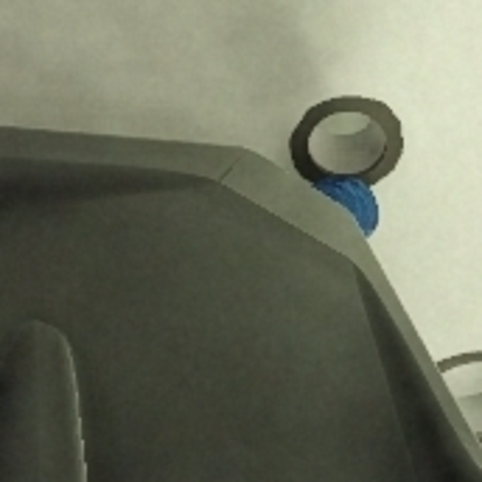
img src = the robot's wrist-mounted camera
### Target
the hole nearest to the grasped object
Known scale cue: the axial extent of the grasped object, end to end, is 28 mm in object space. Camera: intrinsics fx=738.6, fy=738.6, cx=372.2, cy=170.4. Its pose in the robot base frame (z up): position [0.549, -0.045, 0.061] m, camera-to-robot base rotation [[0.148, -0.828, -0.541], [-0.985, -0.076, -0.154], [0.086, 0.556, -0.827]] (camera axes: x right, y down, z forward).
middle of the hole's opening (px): (347, 146)
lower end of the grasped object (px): (343, 211)
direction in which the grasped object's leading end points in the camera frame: [0.29, -0.16, 0.94]
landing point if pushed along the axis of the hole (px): (341, 187)
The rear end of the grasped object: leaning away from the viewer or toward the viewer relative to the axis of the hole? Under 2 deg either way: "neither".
toward
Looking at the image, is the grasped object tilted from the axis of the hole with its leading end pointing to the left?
no
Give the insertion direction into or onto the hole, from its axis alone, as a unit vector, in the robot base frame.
[0.00, 0.00, -1.00]
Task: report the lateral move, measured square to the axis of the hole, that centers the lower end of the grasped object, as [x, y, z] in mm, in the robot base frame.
[5.7, 0.0, 0.0]
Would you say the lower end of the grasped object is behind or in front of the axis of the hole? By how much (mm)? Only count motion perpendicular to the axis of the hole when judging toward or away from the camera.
behind, 5.6 mm
